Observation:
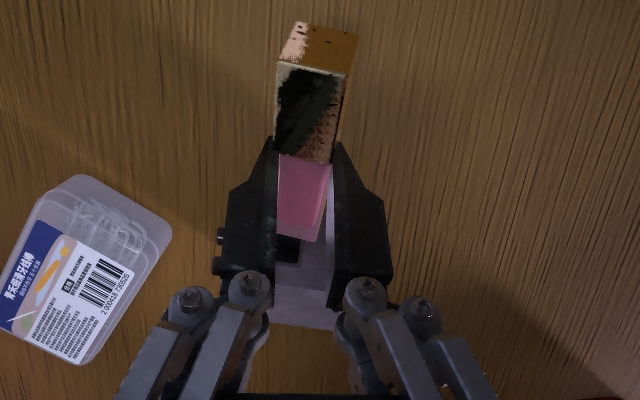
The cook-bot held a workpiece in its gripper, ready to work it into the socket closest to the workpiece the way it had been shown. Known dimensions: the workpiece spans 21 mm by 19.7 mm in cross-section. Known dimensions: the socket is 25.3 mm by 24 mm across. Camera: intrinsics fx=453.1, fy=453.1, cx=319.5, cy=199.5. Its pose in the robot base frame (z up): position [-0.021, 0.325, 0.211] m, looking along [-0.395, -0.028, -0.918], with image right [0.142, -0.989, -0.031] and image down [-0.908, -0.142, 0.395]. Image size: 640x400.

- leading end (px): [297, 217]
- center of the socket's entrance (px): [274, 235]
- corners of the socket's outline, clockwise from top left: [252, 208], [304, 215], [297, 264], [241, 256]
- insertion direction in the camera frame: [-0.11, 0.60, 0.80]
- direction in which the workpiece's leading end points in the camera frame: [-0.12, 0.61, 0.78]
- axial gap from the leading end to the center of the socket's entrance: 16 mm
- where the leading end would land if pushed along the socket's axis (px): [295, 237]

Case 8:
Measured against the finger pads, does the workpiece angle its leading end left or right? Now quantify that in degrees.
0 degrees

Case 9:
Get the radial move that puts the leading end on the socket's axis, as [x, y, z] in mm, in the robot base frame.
[-0.1, 9.3, 0.2]

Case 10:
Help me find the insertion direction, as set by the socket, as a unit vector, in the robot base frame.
[-0.87, 0.00, -0.49]

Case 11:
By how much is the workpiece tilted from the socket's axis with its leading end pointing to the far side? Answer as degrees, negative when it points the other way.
-1

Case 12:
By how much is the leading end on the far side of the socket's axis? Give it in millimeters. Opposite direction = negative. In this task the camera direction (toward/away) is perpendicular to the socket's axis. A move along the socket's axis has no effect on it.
0

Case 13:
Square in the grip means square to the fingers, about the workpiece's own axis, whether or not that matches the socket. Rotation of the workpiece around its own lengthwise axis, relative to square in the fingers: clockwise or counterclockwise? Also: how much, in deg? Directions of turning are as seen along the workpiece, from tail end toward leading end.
13 degrees clockwise

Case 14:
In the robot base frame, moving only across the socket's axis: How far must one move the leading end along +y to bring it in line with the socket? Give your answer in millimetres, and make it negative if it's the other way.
+9

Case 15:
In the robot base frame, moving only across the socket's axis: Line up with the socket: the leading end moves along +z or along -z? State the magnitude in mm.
0 mm

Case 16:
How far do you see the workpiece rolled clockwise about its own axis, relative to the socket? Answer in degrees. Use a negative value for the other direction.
+6

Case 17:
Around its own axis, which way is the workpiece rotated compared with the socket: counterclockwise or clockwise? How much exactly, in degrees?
6 degrees clockwise

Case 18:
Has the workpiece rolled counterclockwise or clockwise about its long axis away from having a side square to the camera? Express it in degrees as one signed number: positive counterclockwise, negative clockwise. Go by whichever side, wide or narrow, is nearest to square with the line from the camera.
-7
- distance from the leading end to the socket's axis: 9 mm
